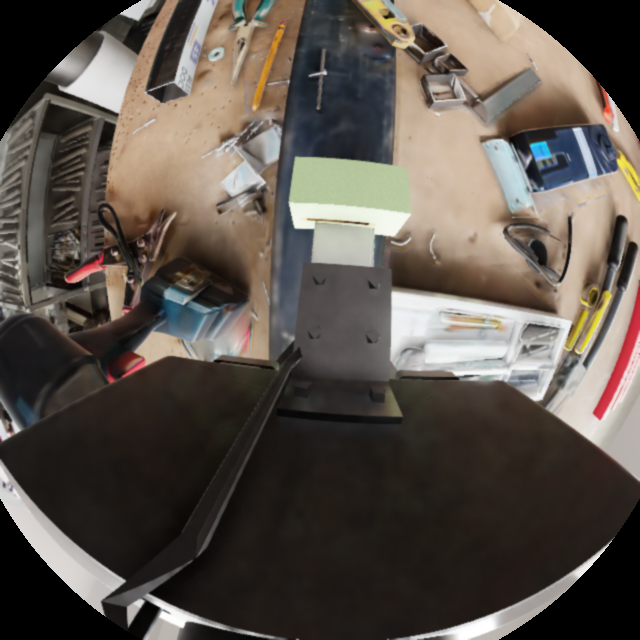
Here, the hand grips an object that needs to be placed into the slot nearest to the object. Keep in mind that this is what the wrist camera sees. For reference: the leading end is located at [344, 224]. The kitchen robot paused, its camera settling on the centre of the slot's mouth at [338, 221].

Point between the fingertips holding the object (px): [335, 358]
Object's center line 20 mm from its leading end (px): [343, 252]
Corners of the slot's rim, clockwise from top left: [306, 218], [369, 223], [368, 225], [306, 220]
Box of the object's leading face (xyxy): [314, 222, 374, 227]
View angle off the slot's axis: 64°
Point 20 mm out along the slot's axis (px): [336, 248]
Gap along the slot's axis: 1 mm
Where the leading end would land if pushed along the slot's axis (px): [344, 222]
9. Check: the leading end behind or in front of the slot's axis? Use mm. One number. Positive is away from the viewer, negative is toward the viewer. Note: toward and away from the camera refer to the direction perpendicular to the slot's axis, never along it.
2
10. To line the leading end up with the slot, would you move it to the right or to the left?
Left
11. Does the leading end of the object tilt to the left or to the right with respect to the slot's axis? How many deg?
0°
